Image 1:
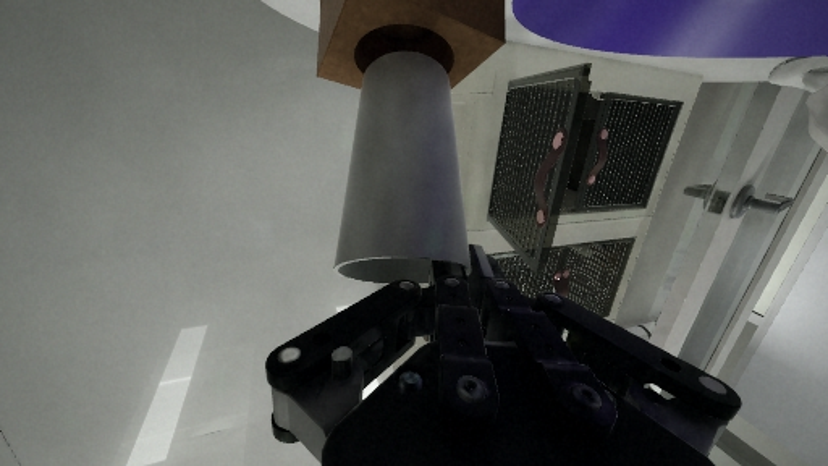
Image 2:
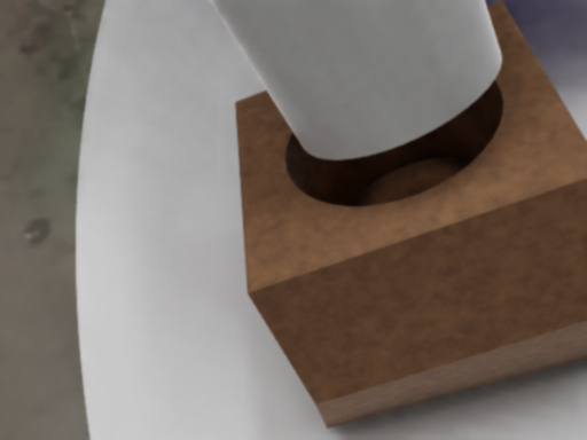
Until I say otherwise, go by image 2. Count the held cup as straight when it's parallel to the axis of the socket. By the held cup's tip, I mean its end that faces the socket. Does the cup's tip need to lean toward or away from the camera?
It needs to lean away from the camera.
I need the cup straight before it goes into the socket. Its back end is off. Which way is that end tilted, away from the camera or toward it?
Away from the camera.
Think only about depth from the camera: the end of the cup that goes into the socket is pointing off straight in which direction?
Toward the camera
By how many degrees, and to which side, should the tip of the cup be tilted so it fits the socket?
4° to the left
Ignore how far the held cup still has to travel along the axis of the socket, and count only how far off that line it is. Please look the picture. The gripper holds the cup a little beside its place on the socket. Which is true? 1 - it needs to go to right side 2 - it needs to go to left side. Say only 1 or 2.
2
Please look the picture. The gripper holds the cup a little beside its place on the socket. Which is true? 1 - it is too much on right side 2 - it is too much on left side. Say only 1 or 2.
1
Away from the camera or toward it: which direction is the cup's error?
Toward the camera.
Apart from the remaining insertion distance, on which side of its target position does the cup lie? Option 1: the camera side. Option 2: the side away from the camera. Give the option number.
1
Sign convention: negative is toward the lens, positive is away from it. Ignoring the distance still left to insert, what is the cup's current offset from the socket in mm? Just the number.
-6.0
